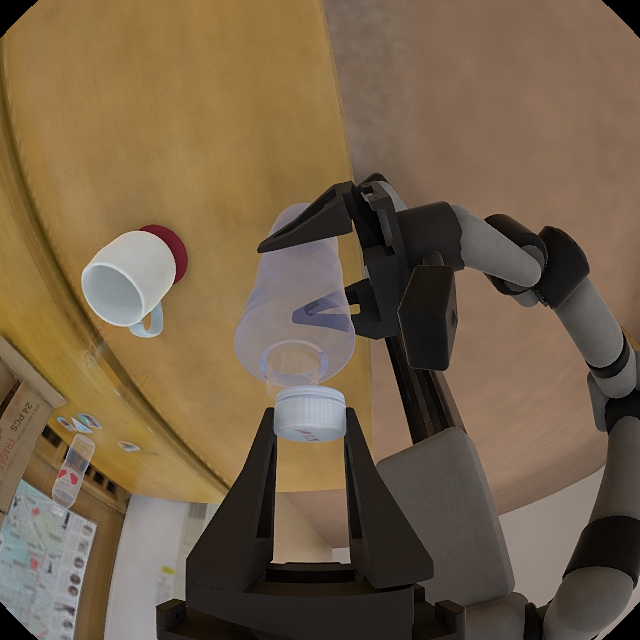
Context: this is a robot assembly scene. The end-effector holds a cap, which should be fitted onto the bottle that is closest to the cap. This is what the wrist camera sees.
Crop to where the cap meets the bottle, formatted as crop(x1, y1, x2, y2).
crop(240, 300, 400, 460)
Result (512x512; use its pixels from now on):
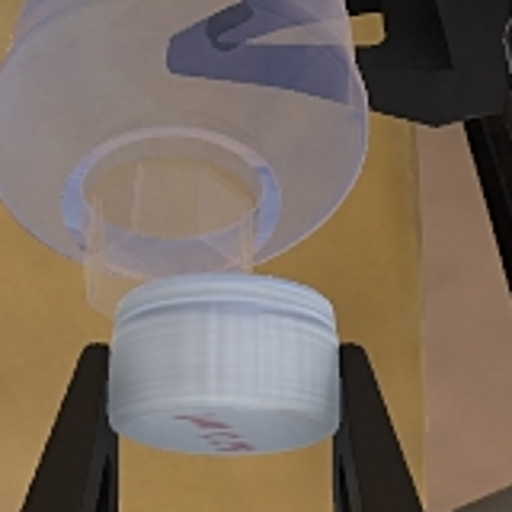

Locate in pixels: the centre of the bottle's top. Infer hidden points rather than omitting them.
(167, 287)

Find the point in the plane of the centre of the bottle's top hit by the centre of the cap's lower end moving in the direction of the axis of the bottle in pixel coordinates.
(225, 274)

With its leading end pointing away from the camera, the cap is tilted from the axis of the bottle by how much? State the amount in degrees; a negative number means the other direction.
-18

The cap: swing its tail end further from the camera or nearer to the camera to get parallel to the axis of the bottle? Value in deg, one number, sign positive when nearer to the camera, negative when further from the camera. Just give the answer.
18

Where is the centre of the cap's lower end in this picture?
(225, 312)

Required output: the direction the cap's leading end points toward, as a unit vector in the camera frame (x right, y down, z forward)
[0.00, -0.81, 0.58]

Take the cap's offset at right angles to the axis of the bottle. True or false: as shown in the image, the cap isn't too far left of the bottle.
True

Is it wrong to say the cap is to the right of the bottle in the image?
No

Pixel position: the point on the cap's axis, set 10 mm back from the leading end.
(224, 377)

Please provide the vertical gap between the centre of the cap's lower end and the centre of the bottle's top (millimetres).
7 mm

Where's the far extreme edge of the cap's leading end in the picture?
(221, 346)

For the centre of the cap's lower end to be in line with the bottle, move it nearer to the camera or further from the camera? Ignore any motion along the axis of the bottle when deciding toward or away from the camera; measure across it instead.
further
